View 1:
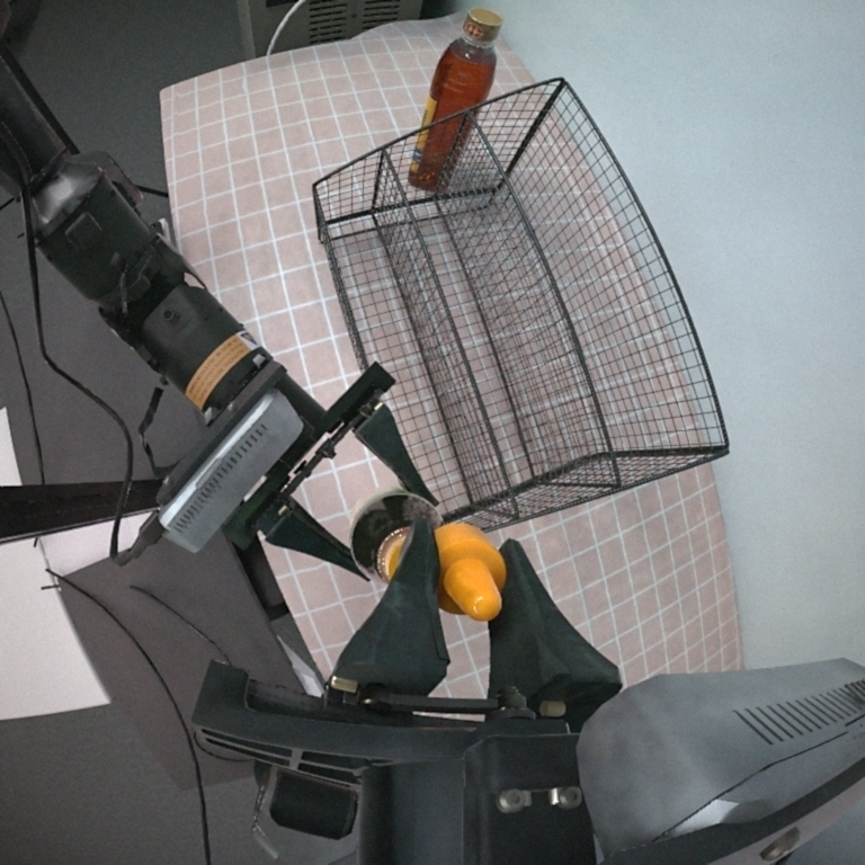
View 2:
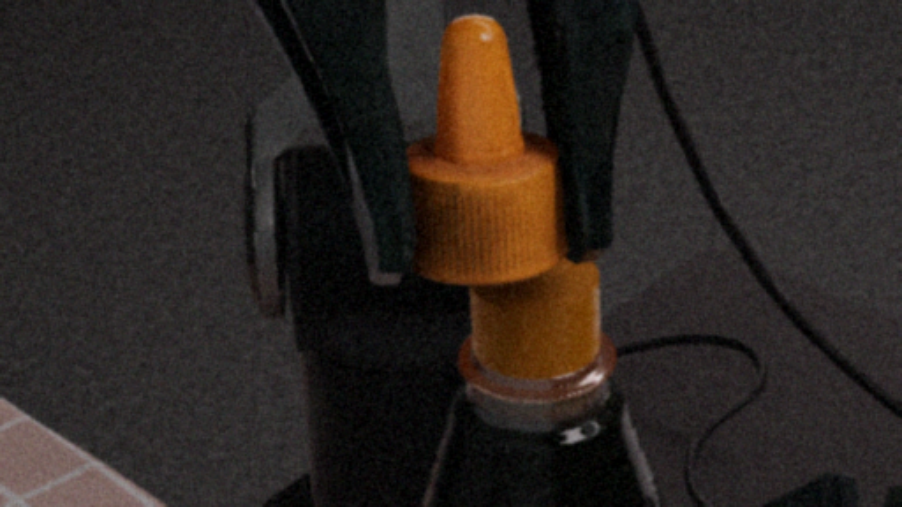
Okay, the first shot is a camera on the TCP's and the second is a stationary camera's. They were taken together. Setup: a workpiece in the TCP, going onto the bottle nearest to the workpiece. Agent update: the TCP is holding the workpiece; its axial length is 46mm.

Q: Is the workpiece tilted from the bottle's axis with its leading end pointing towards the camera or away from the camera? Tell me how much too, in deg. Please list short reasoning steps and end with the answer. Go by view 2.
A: If it were straight, the workpiece would be seen about 59° from end-on
It's seen about 66° from end-on
Its tail end leans 66 - 59 = 7° away from the camera, so its leading end points towards the camera
Final answer: 7 degrees towards
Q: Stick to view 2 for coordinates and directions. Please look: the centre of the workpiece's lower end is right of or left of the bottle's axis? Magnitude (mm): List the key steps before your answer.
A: Leading end at (484, 251), bottle at (534, 276)
Gap along the axis ≈ 12.4 mm
Pushed straight on, it lands at (486, 307)
Its miss has a component of 48.2 px left
Scale that way ≈ 5.19 px/mm
Offset = 48.2 / 5.19 = 9.3 mm
Final answer: 9.3 mm left
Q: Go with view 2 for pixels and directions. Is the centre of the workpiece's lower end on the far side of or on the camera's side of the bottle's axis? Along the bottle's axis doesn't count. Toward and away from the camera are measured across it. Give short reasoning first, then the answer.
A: View 2: leading end at (484, 251), bottle at (534, 276)
View 1: leading end at (455, 561), bottle at (418, 570)
Let g be the gap along the axis, d the offset away from view 2's camera, and s the offset to the right in view 2
s ≈ -9.3 mm
In view 2 it looks 4.9 mm out along the axis: 0.85 g + 0.52 d + 0.01 s = 4.9
In view 1 it looks 14.0 mm across the axis (right is positive): -0.85 d - 0.53 s = 14.0
Solving: g = 12.4 mm, d = -10.7 mm
Final answer: camera's side
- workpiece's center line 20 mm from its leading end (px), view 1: (466, 579)
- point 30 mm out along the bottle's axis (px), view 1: (432, 589)
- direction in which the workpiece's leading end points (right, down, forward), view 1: [-0.14, -0.04, 0.99]
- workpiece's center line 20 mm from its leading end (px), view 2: (480, 152)
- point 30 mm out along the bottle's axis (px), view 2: (530, 140)
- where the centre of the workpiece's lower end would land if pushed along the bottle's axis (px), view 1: (448, 555)
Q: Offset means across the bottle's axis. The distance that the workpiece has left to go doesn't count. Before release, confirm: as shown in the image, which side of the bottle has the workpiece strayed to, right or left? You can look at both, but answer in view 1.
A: Right
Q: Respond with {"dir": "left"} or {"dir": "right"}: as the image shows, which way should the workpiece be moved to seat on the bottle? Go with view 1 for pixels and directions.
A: {"dir": "left"}
